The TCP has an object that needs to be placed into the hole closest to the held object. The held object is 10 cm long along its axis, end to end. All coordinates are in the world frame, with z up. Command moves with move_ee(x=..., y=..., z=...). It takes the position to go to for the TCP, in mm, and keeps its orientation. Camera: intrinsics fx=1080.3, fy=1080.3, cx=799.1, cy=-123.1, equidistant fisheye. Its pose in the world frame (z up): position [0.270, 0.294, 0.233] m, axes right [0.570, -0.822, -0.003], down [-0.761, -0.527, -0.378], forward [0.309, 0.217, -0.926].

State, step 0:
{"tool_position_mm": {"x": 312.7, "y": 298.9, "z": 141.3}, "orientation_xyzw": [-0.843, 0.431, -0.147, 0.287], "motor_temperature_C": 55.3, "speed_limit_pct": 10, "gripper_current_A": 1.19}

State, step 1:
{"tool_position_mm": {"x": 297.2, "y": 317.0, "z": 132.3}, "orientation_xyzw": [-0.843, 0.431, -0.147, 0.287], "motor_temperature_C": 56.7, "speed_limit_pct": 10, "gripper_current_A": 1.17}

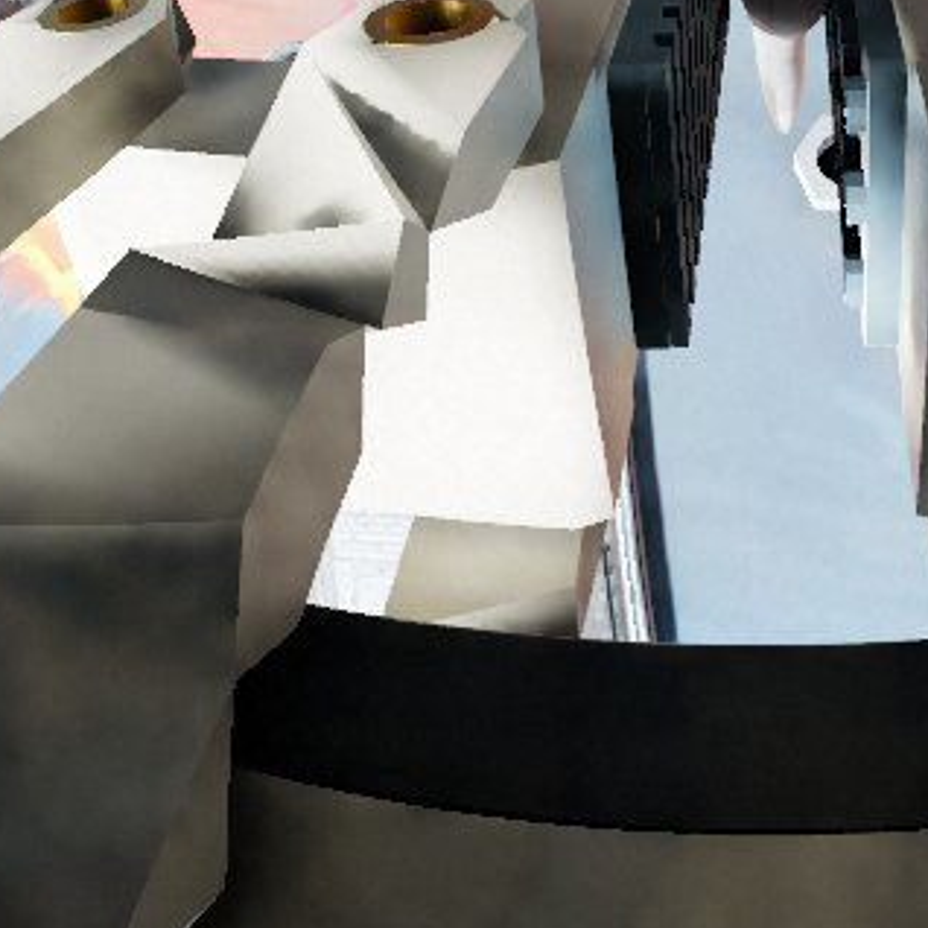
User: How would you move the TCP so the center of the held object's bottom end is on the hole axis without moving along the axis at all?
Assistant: move_ee(x=297.9, y=305.4, z=132.3)
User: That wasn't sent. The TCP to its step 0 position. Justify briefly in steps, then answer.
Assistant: Now at {"x": 297.2, "y": 317.0, "z": 132.3}
Move by {"x": 15.5, "y": -18.1, "z": 9.0}
x: 297.2 + 15.5 = 312.7
y: 317.0 - 18.1 = 298.9
z: 132.3 + 9.0 = 141.3
Answer: move_ee(x=312.7, y=298.9, z=141.3)
